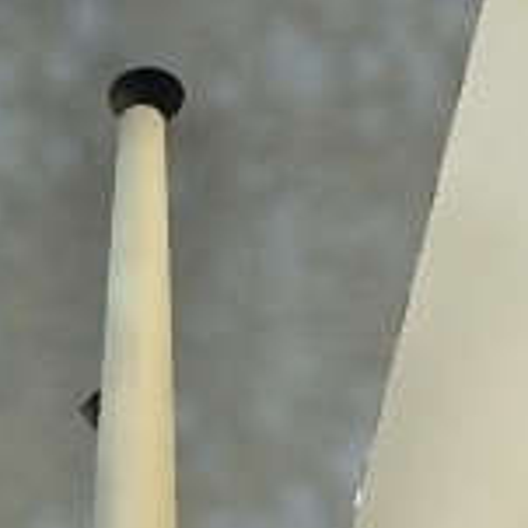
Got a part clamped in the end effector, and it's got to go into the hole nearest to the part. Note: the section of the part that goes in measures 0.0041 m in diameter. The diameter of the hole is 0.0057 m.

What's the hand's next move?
Move the part 2 mm towards the camera. Then slide it straight in.
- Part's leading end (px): (141, 119)
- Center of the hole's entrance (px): (146, 96)
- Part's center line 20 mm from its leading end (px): (138, 306)
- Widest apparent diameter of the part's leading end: 45 px
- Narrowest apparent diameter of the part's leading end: 34 px
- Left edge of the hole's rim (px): (107, 98)
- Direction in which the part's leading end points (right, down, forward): [0.09, -0.66, 0.75]
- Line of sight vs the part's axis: 39 deg

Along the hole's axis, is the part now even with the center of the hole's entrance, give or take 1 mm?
Yes
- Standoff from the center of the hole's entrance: 0 mm
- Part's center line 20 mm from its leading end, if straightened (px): (146, 309)
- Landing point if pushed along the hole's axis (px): (141, 117)
